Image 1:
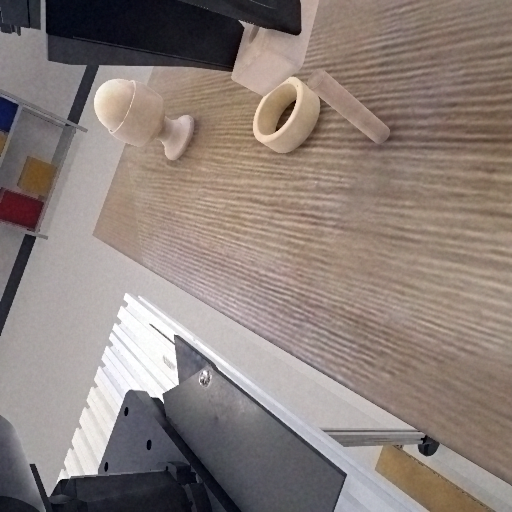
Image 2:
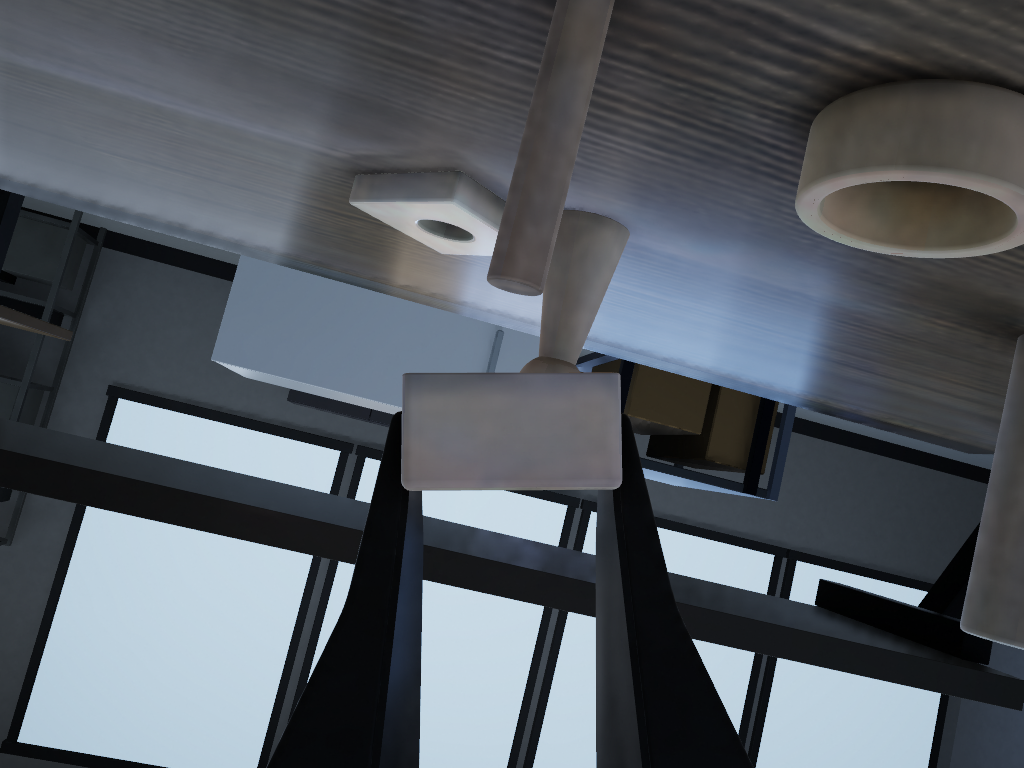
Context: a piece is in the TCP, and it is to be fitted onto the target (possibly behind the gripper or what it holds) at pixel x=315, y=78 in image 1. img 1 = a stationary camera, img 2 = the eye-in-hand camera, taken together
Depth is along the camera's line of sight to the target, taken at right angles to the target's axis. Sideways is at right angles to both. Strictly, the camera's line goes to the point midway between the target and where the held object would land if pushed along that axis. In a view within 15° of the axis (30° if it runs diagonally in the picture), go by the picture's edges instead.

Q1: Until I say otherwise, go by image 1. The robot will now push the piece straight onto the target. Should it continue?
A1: Not yet. Swing the piece's tail end 9° toward the top of the picture and 11° nearer to the camera, pivoting on its leading end. Move the piece 1.5 mm toward the bottom of the picture and 5.0 mm nearer to the camera. Then guide it straight on.
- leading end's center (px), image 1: [289, 51]
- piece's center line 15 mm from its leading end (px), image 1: [256, 31]
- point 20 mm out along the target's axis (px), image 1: [280, 48]
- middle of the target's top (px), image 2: [513, 287]
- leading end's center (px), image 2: [510, 382]
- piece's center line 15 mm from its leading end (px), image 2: [510, 482]
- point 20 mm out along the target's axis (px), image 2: [481, 418]
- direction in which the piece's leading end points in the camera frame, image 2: [-0.01, -1.00, 0.10]
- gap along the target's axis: 13.4 mm
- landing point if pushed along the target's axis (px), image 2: [531, 298]
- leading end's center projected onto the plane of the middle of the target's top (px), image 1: [312, 70]
